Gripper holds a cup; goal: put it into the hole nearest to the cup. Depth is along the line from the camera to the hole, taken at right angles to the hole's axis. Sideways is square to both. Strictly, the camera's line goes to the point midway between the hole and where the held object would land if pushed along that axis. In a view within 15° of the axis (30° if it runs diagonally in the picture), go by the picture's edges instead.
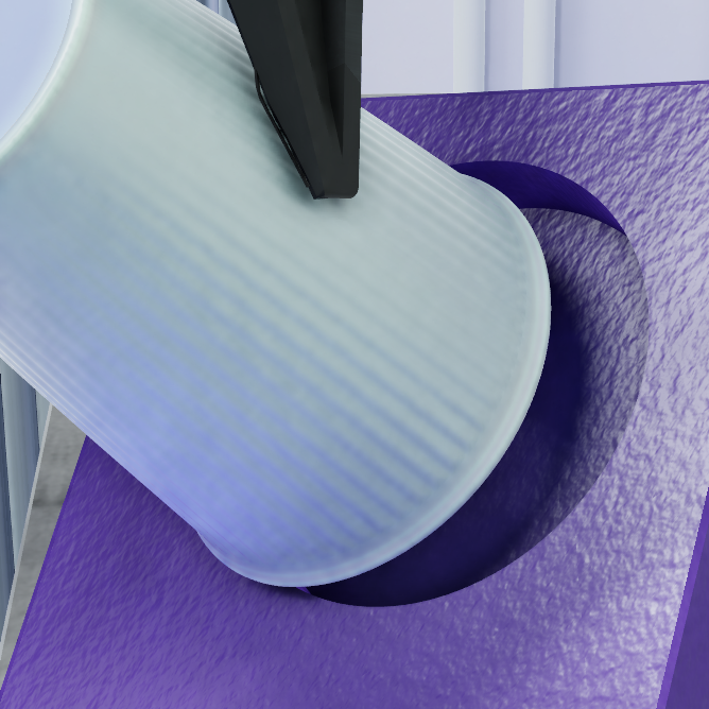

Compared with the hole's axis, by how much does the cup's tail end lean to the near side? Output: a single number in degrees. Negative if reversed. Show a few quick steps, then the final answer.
If it were straight, the cup would be seen about 42° from end-on
It's seen about 48° from end-on
Its tail end leans 48 - 42 = 6° to the far side, so its leading end points to the near side
=> -6

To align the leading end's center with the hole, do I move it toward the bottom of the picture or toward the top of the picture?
Up

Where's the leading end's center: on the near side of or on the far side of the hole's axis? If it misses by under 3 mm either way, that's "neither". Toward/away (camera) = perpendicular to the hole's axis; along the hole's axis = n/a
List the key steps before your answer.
Leading end at (360, 376), hole at (425, 375)
Gap along the axis ≈ 6.1 mm
Pushed straight in, it lands at (377, 390)
Its miss has a component of 25.5 px to the far side
Scale that way ≈ 4.1 px/mm
Offset = 25.5 / 4.1 = 6.2 mm
=> Far side

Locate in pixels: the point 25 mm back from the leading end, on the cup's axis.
(276, 311)

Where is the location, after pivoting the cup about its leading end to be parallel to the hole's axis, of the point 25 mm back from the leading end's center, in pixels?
(288, 313)
